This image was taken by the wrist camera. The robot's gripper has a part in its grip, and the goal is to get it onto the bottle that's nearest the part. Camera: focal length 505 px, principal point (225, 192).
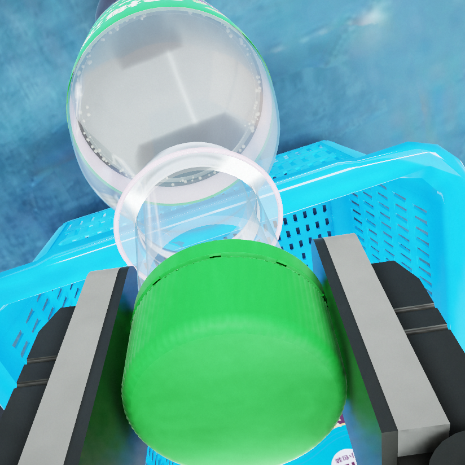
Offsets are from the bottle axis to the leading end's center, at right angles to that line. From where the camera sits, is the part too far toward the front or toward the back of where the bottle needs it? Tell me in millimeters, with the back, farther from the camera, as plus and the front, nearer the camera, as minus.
+3.3 mm
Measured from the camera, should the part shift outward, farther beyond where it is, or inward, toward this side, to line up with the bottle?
Inward
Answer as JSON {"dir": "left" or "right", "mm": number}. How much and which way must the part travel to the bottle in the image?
{"dir": "left", "mm": 1.2}
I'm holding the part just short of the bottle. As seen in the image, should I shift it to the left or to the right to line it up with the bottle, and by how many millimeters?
To the left, 1.2 mm
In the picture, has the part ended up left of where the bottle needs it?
No
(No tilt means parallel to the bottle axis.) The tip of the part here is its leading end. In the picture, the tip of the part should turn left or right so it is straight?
left
